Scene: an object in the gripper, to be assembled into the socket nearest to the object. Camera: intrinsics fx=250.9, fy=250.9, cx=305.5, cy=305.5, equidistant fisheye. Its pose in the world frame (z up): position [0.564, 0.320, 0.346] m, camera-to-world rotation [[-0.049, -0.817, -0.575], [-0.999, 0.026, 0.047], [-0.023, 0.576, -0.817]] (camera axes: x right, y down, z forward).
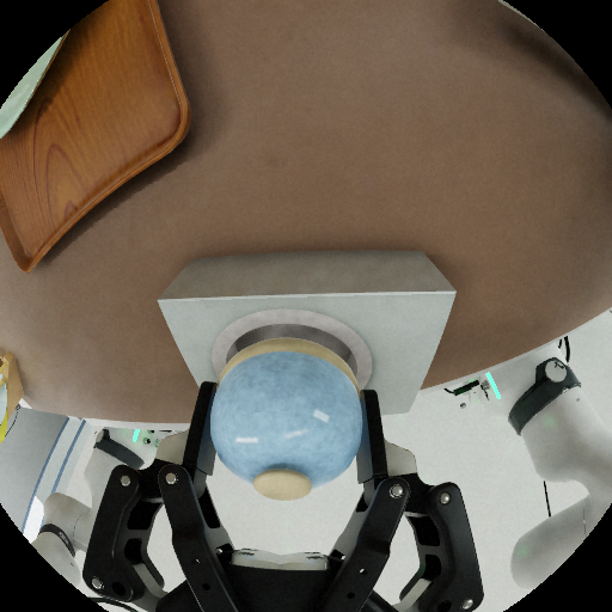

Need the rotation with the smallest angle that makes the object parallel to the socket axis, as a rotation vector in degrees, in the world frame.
[-3, -15, 0]
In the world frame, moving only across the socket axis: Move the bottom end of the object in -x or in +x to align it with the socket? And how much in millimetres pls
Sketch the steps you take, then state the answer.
Move right ≈ 0.4 mm, along [-0.14, -0.99, 0.00]
Move away from the camera ≈ -0.2 mm, along [-0.99, 0.14, 0.00]
x: 0.4 × -0.14 + -0.2 × -0.99 = 0.1 mm
So: 0.1 mm +x
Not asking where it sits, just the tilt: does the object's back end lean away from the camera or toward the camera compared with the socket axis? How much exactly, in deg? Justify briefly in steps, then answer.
If it were straight, the object would be seen about 56° from end-on
It's seen about 40° from end-on
Its back end leans 56 - 40 = 16° toward the camera, so its leading end points away from the camera
So: 16° toward
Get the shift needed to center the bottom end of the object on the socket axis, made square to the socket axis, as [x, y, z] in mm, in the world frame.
[0.1, -0.4, 0.0]
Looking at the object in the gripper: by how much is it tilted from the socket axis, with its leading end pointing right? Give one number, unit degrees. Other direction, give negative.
-1
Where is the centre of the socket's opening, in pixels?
[290, 374]
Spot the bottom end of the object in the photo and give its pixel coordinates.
[288, 395]
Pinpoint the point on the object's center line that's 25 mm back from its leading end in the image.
[285, 434]
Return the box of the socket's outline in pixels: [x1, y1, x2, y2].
[226, 323, 356, 408]
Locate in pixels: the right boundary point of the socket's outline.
[355, 378]
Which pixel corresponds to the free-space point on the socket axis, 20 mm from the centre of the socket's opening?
[288, 408]
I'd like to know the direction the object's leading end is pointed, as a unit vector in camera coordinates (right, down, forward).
[-0.01, -0.34, 0.94]
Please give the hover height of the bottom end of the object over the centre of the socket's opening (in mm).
12.5
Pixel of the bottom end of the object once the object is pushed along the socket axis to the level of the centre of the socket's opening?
[290, 374]
